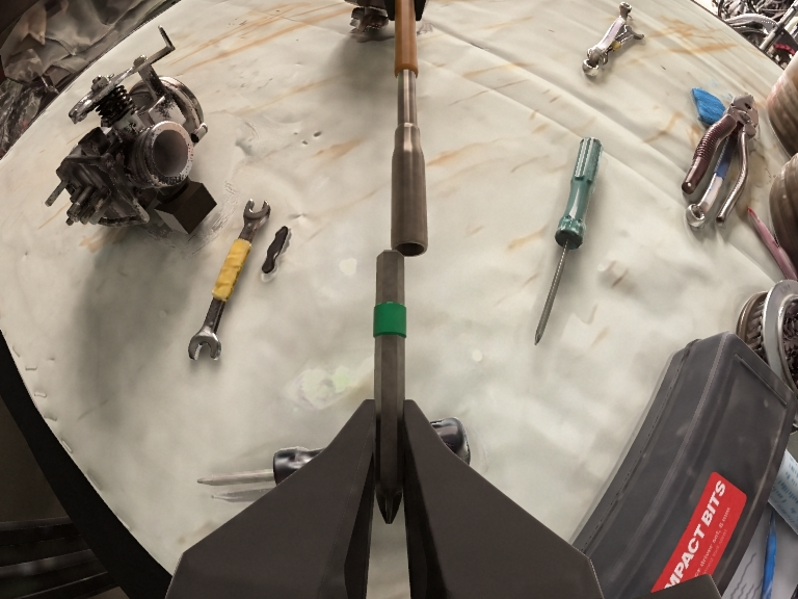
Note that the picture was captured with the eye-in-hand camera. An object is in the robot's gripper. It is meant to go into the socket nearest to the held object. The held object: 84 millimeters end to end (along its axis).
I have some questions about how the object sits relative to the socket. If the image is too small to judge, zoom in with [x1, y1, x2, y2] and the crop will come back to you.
[320, 200, 470, 350]
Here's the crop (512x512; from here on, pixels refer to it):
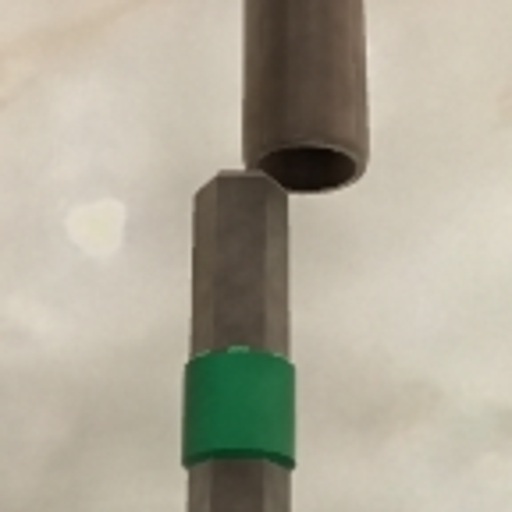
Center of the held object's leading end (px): x=241, y=187
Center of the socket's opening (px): x=306, y=169
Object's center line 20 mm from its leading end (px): x=239, y=381
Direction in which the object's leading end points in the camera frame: [0.00, -0.93, 0.37]
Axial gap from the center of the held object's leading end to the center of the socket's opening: 1 mm
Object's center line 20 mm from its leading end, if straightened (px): x=240, y=383
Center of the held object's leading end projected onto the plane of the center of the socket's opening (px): x=241, y=177
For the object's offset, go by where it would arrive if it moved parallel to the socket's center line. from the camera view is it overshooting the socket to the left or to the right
to the left
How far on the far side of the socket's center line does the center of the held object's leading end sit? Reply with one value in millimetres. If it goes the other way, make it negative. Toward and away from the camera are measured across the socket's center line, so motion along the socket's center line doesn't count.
+2
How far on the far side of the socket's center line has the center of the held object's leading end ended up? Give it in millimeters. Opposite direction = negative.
+2
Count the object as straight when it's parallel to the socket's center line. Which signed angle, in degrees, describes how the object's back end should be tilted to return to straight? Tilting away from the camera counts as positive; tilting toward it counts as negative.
+2°
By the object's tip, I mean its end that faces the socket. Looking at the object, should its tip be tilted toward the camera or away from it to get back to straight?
toward
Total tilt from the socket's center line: 2°
